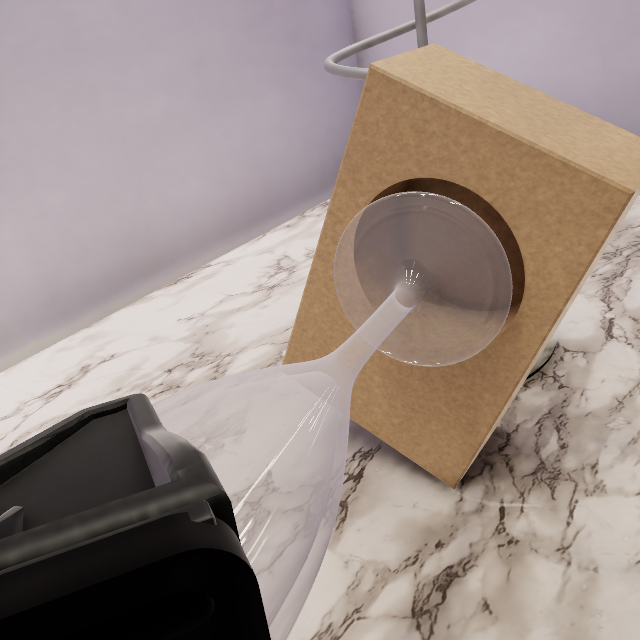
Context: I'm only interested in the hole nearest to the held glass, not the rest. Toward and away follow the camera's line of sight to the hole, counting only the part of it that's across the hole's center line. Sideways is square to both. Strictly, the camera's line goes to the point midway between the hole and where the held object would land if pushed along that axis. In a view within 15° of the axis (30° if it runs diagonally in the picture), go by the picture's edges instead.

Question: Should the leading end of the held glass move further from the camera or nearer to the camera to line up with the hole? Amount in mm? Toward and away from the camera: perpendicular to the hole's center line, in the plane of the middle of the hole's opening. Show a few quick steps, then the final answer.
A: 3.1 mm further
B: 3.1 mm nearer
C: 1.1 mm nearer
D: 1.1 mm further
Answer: Leading end at [419, 281], hole at [433, 268]
Gap along the axis ≈ 7.9 mm
Pushed straight in, it lands at [428, 273]
Its miss has a component of 6.7 px further from the camera
Scale that way ≈ 2.15 px/mm
Offset = 6.7 / 2.15 = 3.1 mm
Final answer: B
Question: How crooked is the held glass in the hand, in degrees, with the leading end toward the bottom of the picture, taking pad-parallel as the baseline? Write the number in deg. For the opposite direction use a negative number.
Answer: -1
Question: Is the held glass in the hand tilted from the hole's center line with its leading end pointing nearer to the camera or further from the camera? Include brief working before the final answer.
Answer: If it were straight, the held glass would be seen about 35° from end-on
It's seen about 27° from end-on
Its rear end leans 35 - 27 = 8° nearer to the camera, so its leading end points further from the camera
Final answer: further
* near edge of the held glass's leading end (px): [486, 222]
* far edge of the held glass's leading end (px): [362, 332]
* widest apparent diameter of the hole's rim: 186 px
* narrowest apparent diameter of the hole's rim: 156 px
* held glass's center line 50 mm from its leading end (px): [372, 332]
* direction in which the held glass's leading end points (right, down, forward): [0.42, -0.38, 0.82]
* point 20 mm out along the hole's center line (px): [410, 288]
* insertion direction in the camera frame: [0.55, -0.42, 0.72]
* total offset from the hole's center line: 3.1 mm
